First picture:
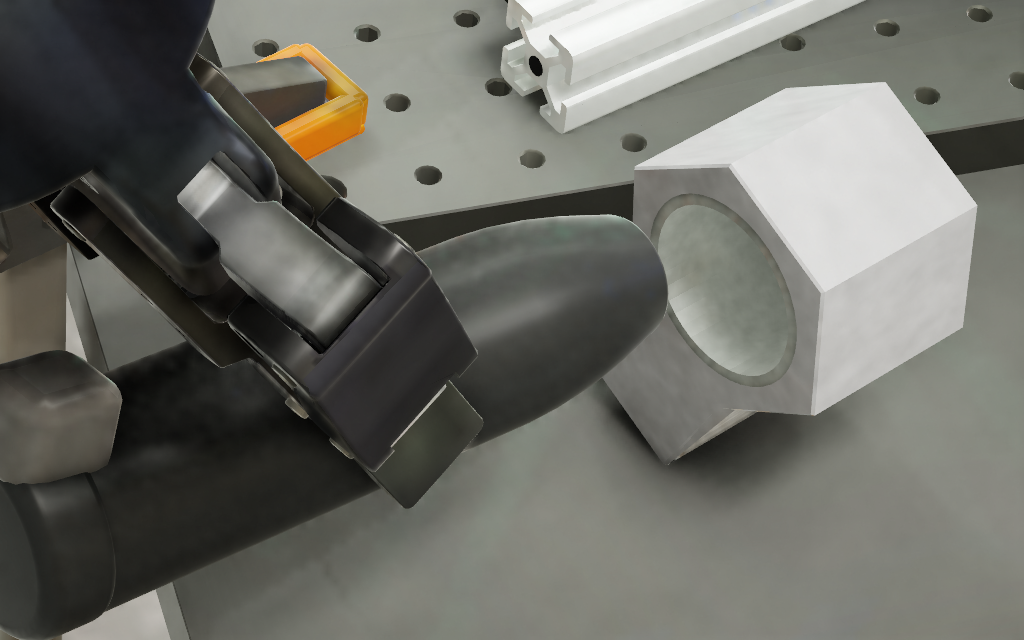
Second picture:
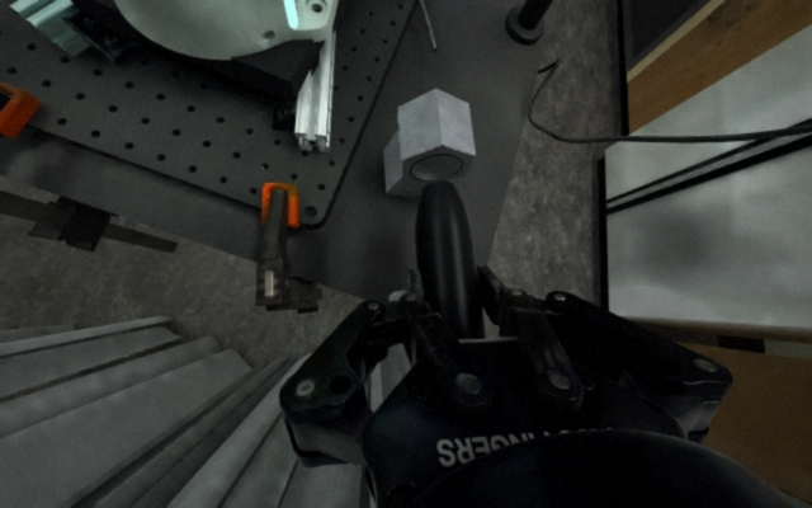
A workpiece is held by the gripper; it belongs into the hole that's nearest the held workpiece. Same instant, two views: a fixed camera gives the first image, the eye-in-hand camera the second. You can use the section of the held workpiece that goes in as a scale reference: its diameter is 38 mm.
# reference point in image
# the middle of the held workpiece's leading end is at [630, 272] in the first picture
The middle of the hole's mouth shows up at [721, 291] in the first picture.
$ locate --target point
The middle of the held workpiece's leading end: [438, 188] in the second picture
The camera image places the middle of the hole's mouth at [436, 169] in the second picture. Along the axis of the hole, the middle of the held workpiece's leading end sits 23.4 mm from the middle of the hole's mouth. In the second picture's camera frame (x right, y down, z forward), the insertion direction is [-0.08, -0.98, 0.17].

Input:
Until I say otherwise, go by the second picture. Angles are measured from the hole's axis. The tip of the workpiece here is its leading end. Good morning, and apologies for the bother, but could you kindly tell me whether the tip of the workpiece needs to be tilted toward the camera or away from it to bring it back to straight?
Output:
Toward

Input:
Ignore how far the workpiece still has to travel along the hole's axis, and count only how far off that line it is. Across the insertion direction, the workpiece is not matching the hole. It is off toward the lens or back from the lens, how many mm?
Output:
Toward the lens, 15.2 mm.

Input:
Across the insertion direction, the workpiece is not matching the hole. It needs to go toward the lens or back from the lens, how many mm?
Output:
Back from the lens, 15.2 mm.

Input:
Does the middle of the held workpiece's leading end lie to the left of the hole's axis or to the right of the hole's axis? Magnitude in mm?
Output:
left, 0.1 mm

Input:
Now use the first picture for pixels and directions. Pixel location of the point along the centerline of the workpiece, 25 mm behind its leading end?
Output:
[535, 312]

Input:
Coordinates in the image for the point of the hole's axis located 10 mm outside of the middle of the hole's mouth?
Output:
[686, 310]

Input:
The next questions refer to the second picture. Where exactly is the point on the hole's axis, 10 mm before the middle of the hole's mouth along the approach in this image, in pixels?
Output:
[437, 180]

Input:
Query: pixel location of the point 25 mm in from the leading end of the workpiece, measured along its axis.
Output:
[441, 220]

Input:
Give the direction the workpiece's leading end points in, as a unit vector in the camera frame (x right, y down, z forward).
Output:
[-0.06, -0.96, 0.27]

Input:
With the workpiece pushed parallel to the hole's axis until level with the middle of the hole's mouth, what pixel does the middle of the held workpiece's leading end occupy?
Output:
[435, 159]

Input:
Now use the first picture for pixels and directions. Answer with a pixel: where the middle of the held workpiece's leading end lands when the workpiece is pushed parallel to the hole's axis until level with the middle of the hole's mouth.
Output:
[715, 226]
